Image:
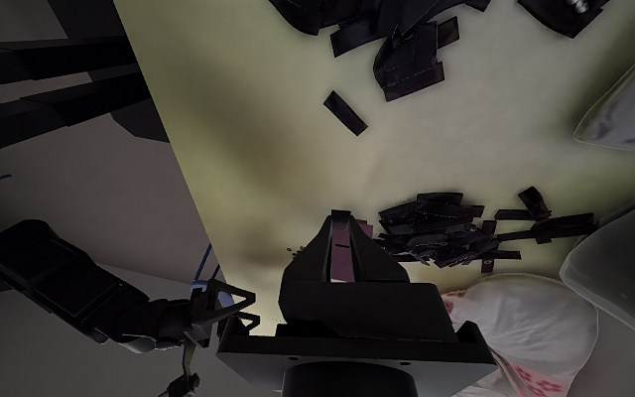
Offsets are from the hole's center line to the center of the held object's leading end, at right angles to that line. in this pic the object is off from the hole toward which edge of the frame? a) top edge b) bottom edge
a
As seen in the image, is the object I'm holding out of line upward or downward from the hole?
upward
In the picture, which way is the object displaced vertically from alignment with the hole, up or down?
Up
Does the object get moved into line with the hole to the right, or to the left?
right
